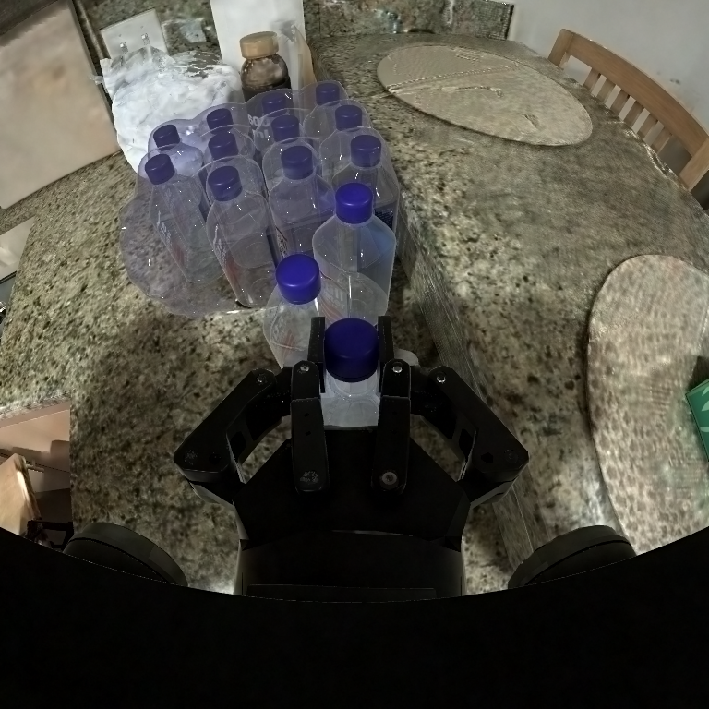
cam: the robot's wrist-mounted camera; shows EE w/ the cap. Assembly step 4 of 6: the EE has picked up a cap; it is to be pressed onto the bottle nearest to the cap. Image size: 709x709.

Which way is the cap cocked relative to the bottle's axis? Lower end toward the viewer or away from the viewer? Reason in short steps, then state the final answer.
If it were straight, the cap would be seen about 23° from end-on
It's seen about 39° from end-on
Its top leans 39 - 23 = 16° away from the viewer, so its lower end points toward the viewer
=> toward
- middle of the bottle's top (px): (355, 364)
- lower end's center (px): (351, 361)
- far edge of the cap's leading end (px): (351, 340)
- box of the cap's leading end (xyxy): [324, 340, 378, 383]
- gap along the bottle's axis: 6.2 mm
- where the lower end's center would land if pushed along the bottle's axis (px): (351, 365)
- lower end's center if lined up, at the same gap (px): (355, 359)
